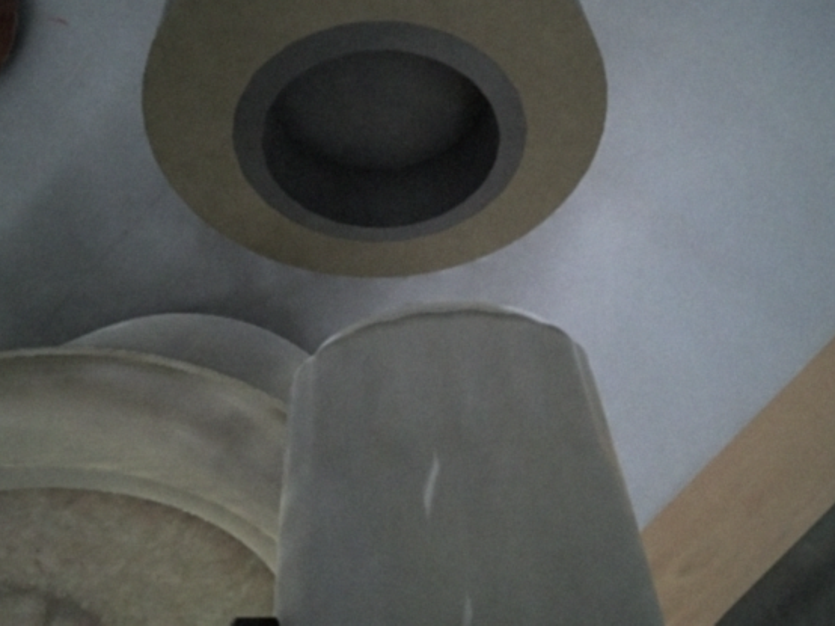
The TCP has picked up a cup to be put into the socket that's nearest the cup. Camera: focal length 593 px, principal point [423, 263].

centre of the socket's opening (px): [382, 153]
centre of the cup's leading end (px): [438, 367]
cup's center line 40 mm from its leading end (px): [460, 575]
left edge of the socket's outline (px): [264, 161]
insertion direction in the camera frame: [-0.07, -0.81, 0.59]
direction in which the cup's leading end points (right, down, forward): [-0.08, -0.81, 0.58]
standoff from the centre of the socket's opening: 67.1 mm
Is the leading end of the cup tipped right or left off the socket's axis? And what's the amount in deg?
left, 0.3°
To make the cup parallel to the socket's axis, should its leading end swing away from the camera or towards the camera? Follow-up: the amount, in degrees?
away, 0.4°
